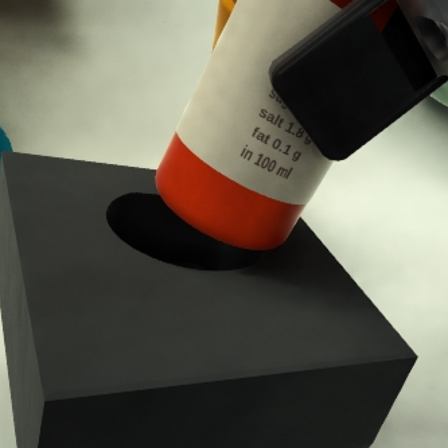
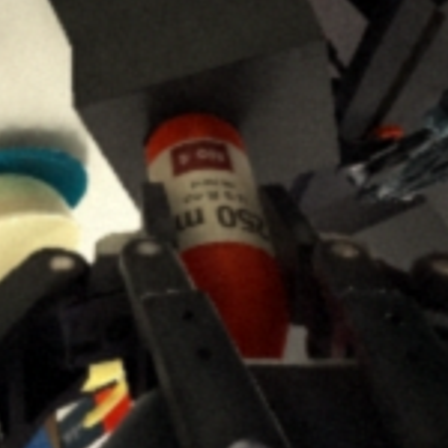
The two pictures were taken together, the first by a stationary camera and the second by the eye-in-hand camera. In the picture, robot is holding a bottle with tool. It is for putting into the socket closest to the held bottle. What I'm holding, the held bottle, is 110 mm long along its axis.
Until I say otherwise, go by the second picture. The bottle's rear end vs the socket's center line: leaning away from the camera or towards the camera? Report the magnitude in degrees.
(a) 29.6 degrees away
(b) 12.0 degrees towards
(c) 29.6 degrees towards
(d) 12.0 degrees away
b

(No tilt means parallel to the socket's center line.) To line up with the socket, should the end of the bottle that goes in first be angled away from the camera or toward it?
toward

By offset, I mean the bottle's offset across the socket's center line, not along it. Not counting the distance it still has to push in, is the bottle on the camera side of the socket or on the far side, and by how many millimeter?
On the camera side, 6 mm.

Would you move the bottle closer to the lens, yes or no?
No
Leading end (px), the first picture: [218, 215]
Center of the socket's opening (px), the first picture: [190, 227]
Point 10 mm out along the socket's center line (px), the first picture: [200, 189]
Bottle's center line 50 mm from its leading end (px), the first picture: [324, 20]
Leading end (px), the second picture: [192, 146]
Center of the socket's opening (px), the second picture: [191, 146]
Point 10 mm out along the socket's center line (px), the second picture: [196, 170]
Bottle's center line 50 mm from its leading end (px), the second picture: [217, 272]
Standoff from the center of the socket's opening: 4 mm
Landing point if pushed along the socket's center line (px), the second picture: [190, 136]
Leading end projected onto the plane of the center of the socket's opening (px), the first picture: [214, 230]
